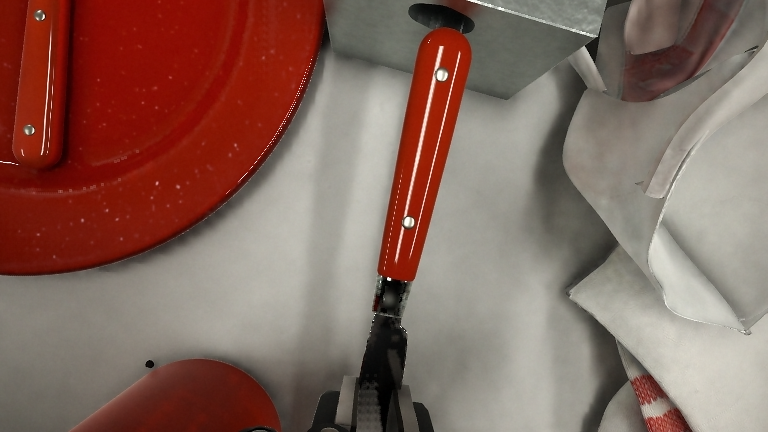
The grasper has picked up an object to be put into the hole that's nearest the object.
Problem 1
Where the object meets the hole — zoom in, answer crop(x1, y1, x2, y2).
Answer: crop(280, 0, 590, 310)
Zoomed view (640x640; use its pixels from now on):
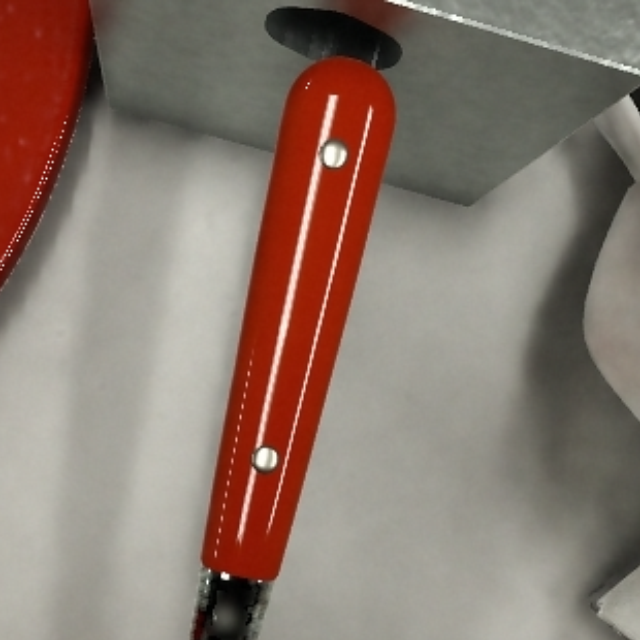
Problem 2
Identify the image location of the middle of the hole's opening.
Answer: [332, 40]
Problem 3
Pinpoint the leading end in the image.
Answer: [351, 60]
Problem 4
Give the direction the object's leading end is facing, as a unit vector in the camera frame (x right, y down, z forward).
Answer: [0.21, -0.97, -0.10]
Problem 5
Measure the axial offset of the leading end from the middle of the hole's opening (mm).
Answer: 3
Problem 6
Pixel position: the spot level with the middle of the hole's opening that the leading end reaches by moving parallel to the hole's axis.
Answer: [355, 45]
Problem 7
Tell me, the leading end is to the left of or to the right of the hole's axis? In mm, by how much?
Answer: 4 mm right
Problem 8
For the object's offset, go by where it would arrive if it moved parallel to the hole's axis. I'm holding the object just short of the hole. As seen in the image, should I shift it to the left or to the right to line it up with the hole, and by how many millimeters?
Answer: To the left, 4 mm
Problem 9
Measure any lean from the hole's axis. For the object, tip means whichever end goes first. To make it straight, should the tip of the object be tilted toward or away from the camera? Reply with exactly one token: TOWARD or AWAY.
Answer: AWAY
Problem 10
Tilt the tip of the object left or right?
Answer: Right
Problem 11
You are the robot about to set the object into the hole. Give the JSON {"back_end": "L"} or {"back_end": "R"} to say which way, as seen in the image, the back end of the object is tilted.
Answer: {"back_end": "R"}
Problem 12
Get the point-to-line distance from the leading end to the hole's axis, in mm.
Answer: 4
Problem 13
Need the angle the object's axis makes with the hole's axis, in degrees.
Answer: 5
